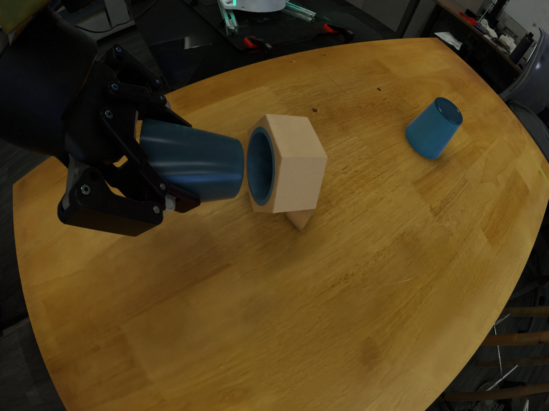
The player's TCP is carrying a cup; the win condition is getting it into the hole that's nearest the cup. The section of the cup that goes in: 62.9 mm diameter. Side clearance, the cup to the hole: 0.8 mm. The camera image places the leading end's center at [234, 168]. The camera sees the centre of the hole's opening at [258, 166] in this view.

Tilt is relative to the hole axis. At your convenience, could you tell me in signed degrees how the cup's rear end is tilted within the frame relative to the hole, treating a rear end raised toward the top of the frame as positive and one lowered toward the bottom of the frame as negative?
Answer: +5.1°
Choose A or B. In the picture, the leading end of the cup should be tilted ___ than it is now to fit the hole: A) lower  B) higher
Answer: B
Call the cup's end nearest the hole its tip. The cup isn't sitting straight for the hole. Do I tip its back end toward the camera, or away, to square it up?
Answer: Away
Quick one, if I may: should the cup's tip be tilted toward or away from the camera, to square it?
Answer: Toward
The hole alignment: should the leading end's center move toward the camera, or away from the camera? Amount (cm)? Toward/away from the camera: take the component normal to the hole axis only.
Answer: Unclear from this view: probably between 0.4 cm toward and 0.7 cm away. A closer look or another angle would help.
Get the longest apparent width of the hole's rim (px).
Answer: 69 px
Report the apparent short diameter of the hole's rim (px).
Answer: 25 px
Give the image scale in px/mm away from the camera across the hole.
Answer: 0.4
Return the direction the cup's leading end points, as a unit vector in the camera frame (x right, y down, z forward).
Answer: [0.89, 0.00, 0.46]
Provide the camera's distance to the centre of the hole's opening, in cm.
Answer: 23.8 cm
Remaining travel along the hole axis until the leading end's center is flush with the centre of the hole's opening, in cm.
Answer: 2.3 cm
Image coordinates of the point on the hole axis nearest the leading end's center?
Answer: [234, 167]
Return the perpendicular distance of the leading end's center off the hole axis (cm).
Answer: 0.1 cm
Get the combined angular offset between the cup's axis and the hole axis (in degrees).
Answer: 6.0 degrees
